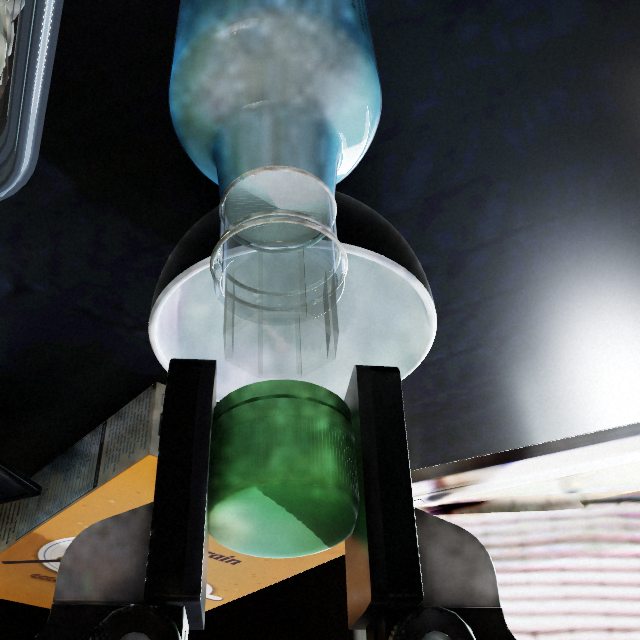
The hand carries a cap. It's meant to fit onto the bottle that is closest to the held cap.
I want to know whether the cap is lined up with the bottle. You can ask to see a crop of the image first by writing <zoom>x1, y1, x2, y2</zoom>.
<zoom>110, 220, 470, 580</zoom>
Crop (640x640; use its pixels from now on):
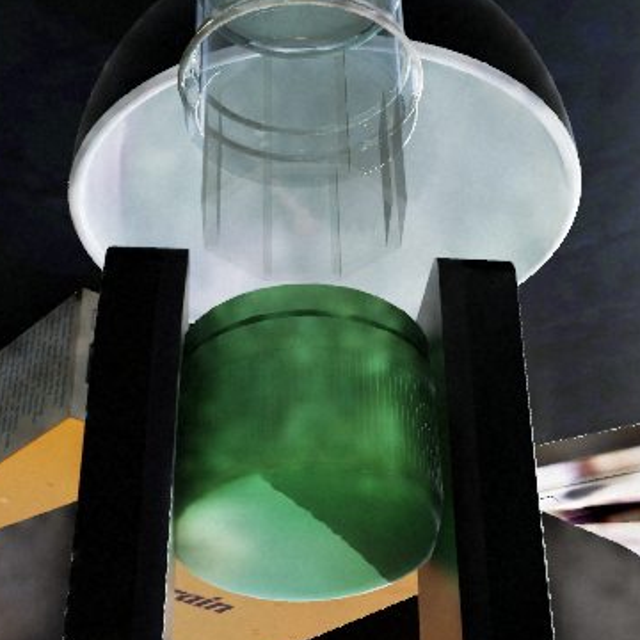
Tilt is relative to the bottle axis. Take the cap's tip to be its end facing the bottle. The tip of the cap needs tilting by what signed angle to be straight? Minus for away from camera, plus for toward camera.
+8°
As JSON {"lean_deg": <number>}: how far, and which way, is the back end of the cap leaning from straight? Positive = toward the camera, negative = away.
{"lean_deg": 8}
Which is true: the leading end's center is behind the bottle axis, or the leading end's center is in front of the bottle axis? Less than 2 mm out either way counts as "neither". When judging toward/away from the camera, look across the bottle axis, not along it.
behind
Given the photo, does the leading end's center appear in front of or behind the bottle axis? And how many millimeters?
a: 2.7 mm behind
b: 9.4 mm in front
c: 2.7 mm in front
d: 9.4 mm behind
d
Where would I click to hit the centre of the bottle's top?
(304, 226)
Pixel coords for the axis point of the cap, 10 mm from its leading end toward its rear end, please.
(305, 453)
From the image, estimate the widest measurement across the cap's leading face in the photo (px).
257
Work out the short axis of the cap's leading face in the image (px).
155
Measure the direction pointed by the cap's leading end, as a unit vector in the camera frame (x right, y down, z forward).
[-0.05, -0.70, 0.71]
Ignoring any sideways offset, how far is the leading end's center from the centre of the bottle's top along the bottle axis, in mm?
9.9 mm
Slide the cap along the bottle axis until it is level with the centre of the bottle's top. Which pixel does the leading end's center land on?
(302, 279)
